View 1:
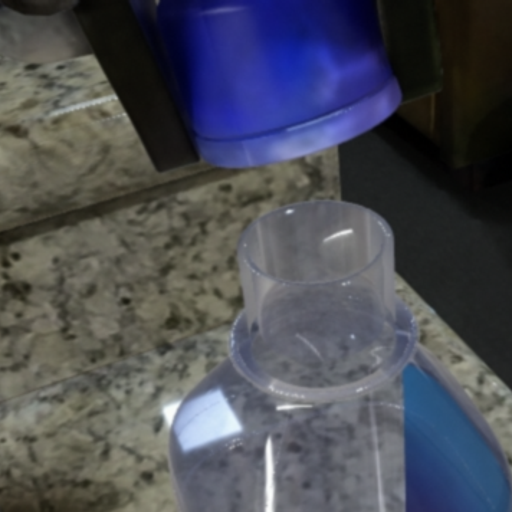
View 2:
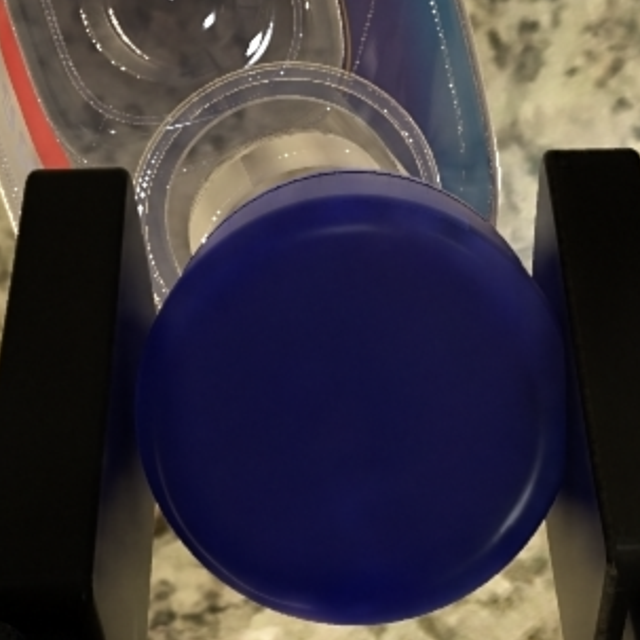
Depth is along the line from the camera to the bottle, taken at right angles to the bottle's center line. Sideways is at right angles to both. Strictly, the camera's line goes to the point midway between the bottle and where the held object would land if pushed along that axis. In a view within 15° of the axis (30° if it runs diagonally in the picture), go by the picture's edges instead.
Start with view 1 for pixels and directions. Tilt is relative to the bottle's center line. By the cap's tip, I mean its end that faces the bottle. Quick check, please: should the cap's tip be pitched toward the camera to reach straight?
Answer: No
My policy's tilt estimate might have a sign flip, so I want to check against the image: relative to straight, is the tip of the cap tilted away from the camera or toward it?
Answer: The tip is tilted toward the camera.
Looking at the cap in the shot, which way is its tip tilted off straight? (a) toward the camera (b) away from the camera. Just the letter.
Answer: a
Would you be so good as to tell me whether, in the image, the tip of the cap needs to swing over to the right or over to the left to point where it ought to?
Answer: It needs to swing 11° over to the left.
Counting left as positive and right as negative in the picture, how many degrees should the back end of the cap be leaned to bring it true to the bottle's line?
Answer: -11°
